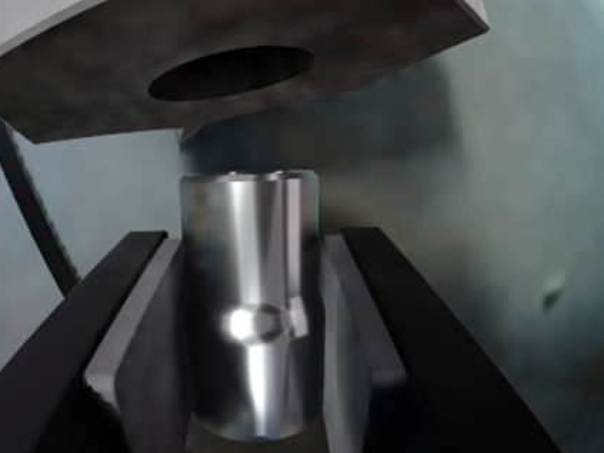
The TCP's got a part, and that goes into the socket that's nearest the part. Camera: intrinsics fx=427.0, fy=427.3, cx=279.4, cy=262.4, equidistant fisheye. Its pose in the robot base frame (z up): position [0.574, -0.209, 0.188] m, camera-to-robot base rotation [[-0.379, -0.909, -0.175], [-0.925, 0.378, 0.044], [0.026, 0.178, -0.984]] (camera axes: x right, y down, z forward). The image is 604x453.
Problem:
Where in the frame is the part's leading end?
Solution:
(248,172)
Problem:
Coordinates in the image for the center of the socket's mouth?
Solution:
(231,76)
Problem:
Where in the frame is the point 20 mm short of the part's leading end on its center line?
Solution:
(253,305)
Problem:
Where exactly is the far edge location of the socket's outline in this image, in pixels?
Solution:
(234,94)
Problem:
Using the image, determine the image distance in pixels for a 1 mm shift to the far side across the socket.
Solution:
1.8
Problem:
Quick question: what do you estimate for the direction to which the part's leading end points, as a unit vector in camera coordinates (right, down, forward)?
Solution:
[-0.02, -0.97, -0.24]
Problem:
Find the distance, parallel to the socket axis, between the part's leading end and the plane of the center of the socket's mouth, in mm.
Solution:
14 mm
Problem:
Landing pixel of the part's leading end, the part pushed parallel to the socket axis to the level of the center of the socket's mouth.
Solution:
(229,78)
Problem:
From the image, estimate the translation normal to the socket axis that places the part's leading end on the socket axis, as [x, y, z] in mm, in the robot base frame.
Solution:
[-0.1, -0.4, 0.8]
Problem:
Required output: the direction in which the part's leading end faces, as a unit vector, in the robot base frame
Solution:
[0.93, -0.36, 0.06]
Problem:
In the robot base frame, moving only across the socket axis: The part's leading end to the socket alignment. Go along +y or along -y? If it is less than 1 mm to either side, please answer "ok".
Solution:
ok
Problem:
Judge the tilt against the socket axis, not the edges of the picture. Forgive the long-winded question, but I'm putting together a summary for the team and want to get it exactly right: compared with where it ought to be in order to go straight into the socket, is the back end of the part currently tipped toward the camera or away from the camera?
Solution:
Away
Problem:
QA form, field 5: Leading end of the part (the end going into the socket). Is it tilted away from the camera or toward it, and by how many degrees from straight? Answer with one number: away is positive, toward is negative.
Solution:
-4°
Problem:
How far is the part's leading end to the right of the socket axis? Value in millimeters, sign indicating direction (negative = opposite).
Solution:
0
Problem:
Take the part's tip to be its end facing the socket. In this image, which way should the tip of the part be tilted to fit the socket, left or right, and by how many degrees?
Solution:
Left, 10 degrees
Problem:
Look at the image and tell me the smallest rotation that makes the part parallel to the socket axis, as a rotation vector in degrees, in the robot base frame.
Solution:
[1, 4, 10]
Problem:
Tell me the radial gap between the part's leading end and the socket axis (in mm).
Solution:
1
